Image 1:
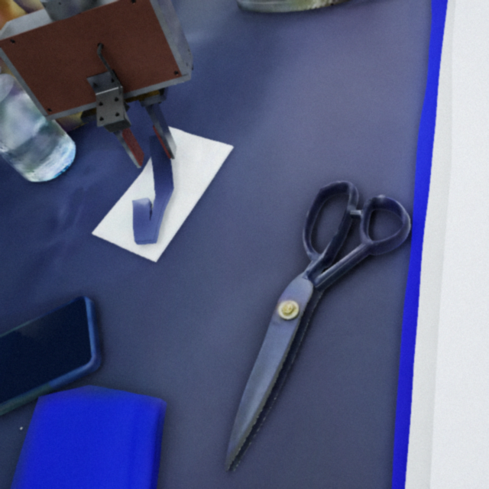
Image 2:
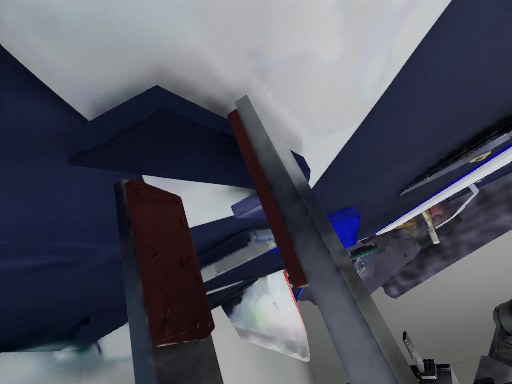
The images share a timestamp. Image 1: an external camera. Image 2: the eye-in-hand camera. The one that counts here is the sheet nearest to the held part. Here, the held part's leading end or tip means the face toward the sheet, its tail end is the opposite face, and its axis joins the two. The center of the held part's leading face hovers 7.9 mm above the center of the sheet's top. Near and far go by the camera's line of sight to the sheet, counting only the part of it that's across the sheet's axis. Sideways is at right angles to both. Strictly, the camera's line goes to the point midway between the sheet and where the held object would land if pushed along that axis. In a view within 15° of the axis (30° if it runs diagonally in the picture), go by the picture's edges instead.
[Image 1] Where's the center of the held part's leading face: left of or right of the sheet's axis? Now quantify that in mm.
left, 5.9 mm

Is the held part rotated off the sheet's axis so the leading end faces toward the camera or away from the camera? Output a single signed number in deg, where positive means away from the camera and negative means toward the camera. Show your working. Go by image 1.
If it were straight, the held part would be seen about 51° from end-on
It's seen about 48° from end-on
Its tail end leans 51 - 48 = 3° toward the camera, so its leading end points away from the camera
So: 3

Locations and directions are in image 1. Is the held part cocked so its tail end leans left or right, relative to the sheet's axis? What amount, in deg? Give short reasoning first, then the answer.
Leading end at (156, 187)
10 mm back along its center line: (152, 181)
If it were straight, that would be at (152, 180)
The difference has a component of 0.2 px right
At about 0.95 px/mm, that's 0.2 / 0.95 = 0.2 mm
Its tail end leans asin(0.2 / 10) = 1° that way, so its leading end points left
So: right, 1°

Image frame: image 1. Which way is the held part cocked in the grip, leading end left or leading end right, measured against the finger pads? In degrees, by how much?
Unclear from this view: probably between 19° left and 18° right. I'd look again from closer, or from another side.

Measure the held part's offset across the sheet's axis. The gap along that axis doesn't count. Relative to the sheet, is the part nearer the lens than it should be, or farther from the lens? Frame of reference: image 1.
Nearer

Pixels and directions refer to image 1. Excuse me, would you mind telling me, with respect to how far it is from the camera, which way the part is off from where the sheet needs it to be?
Too near the camera

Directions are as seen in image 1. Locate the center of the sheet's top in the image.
(162, 186)

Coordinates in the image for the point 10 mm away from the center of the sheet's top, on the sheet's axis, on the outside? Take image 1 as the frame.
(158, 180)

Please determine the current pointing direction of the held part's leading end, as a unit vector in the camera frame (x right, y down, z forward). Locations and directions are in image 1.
[0.28, 0.53, 0.80]

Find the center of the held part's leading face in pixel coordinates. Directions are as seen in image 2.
(256, 176)

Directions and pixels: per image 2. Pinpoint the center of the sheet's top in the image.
(248, 152)

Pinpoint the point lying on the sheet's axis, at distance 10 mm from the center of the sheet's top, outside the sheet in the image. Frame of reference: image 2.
(256, 174)

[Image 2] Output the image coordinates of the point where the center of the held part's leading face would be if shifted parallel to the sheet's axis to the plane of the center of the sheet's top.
(250, 160)

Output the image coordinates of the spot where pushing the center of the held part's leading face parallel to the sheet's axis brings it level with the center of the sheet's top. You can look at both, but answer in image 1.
(160, 191)
